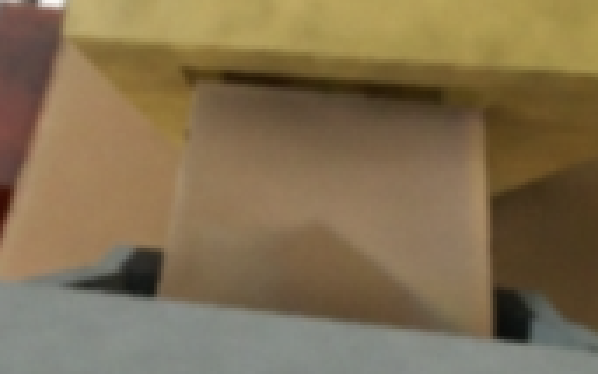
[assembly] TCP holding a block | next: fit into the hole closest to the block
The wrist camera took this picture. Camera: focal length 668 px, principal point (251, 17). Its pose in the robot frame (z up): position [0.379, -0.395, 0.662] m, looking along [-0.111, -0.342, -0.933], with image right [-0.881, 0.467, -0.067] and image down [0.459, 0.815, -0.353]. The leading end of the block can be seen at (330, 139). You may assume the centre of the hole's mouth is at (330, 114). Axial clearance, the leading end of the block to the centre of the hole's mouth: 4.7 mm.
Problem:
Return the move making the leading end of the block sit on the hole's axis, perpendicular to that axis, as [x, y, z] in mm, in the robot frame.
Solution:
[0.4, -0.3, 5.6]
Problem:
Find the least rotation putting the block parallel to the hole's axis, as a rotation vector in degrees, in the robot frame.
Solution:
[-7, 4, 1]
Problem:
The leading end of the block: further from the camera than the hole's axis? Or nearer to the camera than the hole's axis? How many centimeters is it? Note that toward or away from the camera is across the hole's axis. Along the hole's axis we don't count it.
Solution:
Hard to tell from this view: probably between 0.6 cm nearer and 1.0 cm further. I'd look again from closer, or from another side.
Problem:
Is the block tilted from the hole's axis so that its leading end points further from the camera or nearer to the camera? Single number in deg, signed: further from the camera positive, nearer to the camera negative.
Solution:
8
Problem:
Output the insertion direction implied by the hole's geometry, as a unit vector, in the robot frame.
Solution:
[-0.55, -0.83, 0.00]
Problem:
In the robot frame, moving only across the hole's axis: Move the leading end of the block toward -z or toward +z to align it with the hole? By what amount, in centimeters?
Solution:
Hard to tell from this view: somewhere between 0.2 cm +z and 1.8 cm +z. I'd look again from closer, or from another side.
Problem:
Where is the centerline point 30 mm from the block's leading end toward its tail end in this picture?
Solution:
(320, 270)
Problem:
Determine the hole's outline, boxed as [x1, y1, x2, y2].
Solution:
[178, 66, 503, 149]
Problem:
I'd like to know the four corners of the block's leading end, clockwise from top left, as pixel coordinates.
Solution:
(195, 78), (487, 106), (431, 184), (222, 161)
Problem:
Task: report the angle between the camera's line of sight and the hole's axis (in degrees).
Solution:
77 deg
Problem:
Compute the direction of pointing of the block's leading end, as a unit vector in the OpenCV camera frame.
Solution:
[0.13, -0.87, 0.47]
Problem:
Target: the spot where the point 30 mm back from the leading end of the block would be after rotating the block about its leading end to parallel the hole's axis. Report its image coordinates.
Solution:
(322, 271)
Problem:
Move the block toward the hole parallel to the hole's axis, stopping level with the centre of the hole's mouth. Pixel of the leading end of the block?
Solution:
(331, 120)
